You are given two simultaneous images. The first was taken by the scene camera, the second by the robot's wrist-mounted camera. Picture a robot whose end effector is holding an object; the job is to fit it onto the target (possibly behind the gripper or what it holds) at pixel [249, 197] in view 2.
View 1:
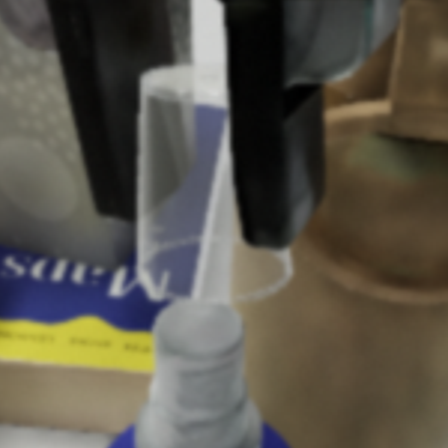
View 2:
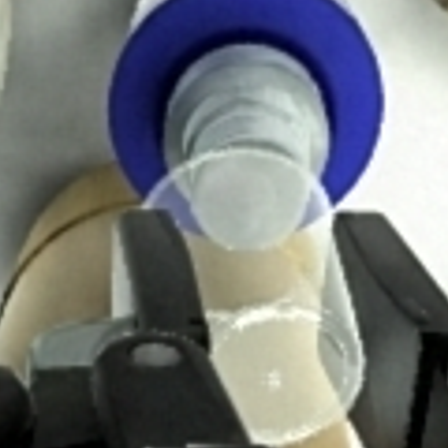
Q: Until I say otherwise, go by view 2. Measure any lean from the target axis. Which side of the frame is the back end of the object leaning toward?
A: Right
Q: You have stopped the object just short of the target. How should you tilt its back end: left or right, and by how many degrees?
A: Left, 7.7°
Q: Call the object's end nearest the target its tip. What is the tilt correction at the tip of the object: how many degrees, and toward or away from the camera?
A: 12.8° away from the camera
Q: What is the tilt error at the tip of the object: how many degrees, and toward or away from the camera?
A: 12.8° toward the camera
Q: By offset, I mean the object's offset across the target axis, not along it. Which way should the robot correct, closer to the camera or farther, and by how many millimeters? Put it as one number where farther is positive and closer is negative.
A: -1 mm
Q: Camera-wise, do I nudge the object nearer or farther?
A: nearer
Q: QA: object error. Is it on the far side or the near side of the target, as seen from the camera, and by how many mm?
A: Far side, 1 mm
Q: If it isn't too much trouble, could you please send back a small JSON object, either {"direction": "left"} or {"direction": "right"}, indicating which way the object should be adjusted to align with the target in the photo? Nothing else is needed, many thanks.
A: {"direction": "right"}
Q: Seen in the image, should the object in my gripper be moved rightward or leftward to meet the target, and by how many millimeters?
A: Rightward, 3 mm
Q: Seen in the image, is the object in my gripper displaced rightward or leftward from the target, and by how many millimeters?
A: Leftward, 3 mm
